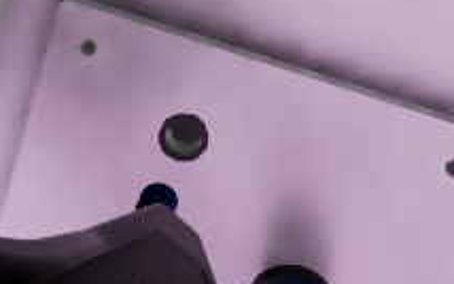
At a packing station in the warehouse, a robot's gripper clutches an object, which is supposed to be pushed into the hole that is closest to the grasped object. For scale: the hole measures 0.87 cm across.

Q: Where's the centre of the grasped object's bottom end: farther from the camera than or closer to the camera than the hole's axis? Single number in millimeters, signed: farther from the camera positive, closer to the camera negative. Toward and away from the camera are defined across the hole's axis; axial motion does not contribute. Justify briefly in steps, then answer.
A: Leading end at [159, 199], hole at [183, 137]
Gap along the axis ≈ 30.6 mm
Pushed straight in, it lands at [175, 155]
Its miss has a component of 19.0 px farther from the camera
Scale that way ≈ 3.88 px/mm
Offset = 19.0 / 3.88 = 4.9 mm
Final answer: 4.9
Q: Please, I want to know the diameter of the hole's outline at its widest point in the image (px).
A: 36 px
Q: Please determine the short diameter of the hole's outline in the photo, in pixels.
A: 33 px
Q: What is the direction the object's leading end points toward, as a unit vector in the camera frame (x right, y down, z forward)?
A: [0.24, -0.31, 0.92]
